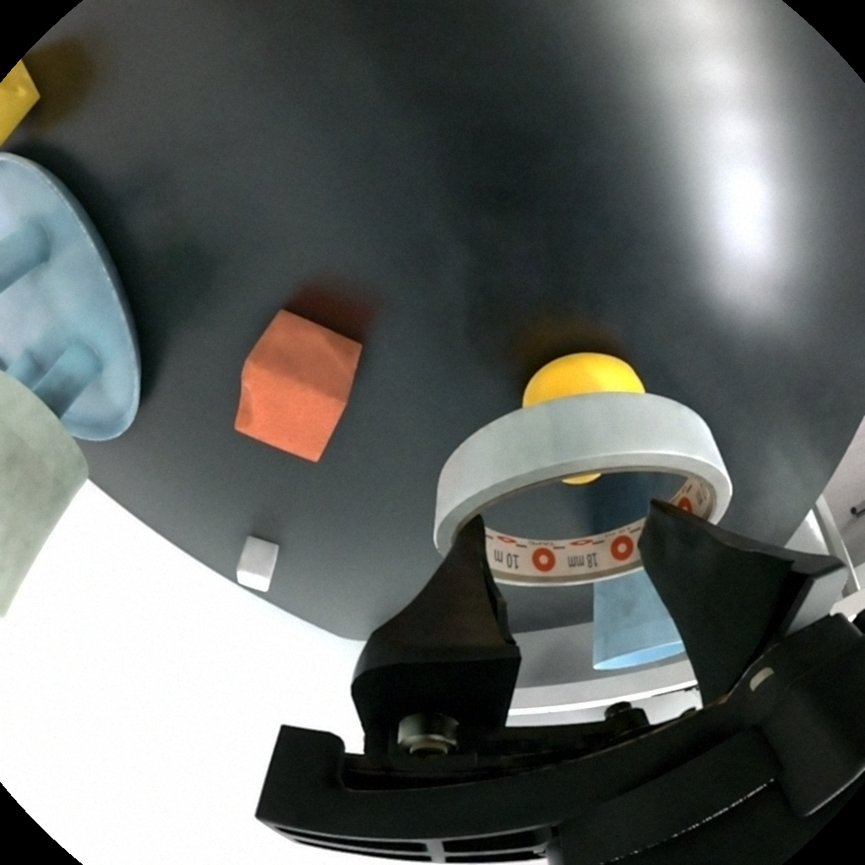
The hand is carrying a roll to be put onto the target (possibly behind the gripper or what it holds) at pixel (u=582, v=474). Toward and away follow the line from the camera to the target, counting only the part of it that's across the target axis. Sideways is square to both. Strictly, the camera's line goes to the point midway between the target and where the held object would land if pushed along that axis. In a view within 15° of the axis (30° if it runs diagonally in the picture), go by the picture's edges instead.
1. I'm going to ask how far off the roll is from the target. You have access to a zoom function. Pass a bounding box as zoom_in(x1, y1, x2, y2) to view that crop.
zoom_in(380, 280, 770, 670)
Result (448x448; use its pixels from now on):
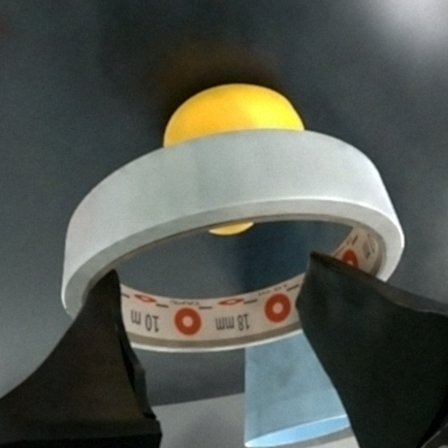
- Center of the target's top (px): x=231, y=223
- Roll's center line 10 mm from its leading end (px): x=233, y=274
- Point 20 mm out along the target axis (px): x=245, y=283
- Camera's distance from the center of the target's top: 13.0 cm
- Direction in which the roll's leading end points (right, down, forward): [0.07, -0.77, 0.63]
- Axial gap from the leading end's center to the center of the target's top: 7.7 mm
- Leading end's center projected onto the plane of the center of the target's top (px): x=223, y=220

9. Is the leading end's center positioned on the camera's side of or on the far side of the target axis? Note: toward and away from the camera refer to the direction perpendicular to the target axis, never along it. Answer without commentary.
Camera's side

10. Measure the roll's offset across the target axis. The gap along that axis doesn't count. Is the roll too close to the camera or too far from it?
Too close

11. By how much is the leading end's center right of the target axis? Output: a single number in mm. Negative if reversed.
-2.2

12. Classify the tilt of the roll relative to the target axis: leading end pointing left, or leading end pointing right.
Right

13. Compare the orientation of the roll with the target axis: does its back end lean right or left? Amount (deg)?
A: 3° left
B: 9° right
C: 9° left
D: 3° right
A

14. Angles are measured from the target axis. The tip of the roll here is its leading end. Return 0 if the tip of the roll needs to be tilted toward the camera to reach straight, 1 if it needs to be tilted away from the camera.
1

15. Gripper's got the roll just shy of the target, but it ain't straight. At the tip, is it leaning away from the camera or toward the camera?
Toward
